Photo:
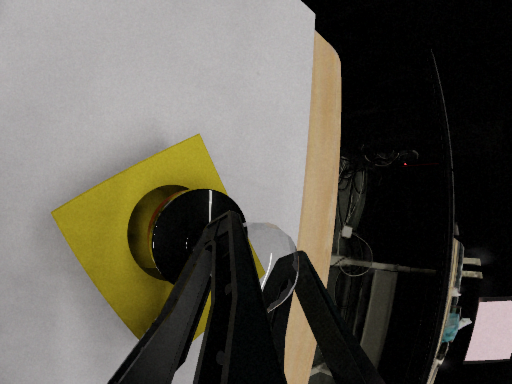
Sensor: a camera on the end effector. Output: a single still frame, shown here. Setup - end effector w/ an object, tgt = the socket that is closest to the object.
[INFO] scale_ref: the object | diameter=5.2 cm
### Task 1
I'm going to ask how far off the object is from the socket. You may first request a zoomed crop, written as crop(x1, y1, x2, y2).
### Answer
crop(110, 94, 400, 384)
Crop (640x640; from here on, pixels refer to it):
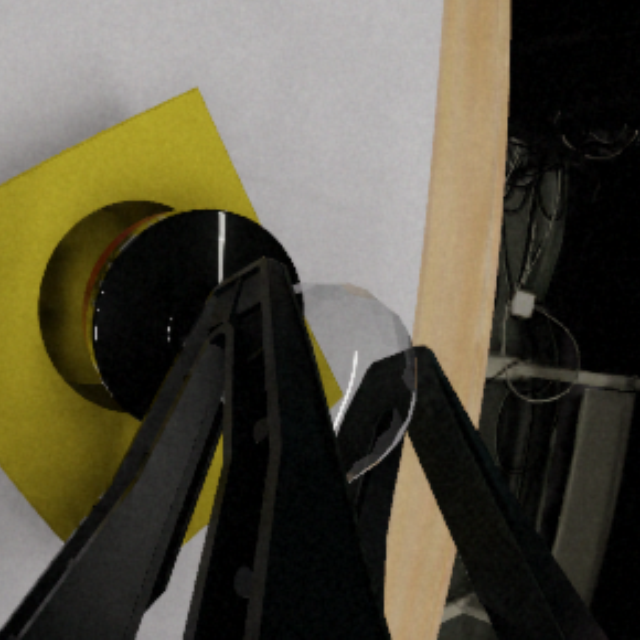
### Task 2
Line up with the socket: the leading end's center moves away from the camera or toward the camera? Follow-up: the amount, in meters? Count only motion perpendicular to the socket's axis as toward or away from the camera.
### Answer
toward, 0.0079 m
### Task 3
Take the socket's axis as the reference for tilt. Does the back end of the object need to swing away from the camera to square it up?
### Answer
Yes
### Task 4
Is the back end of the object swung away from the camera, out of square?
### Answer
No
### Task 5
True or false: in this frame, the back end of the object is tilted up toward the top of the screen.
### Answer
False
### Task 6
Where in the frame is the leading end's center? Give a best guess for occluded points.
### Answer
(180, 312)
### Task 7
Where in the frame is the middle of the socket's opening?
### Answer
(142, 308)
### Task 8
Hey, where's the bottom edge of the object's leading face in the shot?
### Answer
(158, 406)
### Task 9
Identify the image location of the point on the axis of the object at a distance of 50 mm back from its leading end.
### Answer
(290, 371)
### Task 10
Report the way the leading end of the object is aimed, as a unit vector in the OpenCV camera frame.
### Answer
[-0.58, -0.07, 0.81]
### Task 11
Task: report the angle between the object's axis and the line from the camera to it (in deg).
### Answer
25.3°
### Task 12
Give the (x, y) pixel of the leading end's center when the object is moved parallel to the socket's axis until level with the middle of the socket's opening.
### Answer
(171, 310)
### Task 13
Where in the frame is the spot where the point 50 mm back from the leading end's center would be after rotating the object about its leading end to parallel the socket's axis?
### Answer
(312, 334)
